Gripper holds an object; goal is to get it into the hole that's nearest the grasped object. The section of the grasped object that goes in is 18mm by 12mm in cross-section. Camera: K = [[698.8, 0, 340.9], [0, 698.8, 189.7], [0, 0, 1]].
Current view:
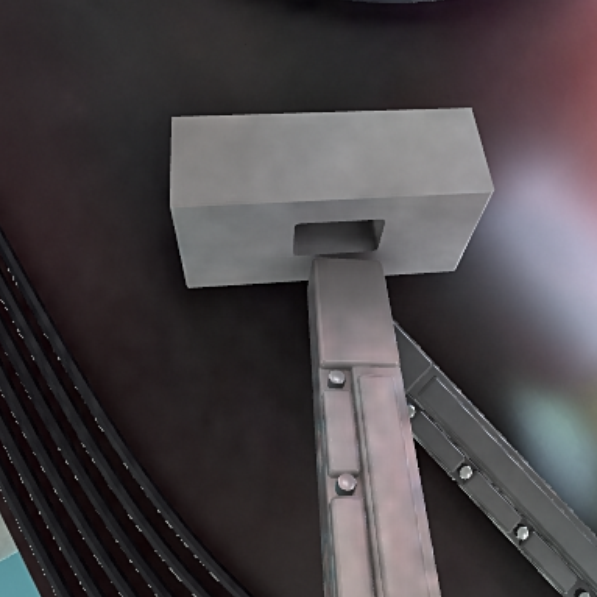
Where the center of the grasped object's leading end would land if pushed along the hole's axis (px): (342, 262)
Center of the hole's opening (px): (337, 237)

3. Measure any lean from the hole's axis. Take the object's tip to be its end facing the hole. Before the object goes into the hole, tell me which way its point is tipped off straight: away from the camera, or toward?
Away
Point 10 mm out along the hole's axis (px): (342, 275)

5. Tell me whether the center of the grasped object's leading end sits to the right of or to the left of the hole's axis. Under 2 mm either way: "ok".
ok
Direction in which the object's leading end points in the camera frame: [-0.08, -0.62, 0.78]

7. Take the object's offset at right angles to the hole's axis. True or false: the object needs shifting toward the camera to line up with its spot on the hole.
True

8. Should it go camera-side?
Yes.
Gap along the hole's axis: 3.3 mm
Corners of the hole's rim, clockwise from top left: (294, 223), (386, 219), (377, 250), (292, 255)
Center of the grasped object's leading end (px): (344, 273)
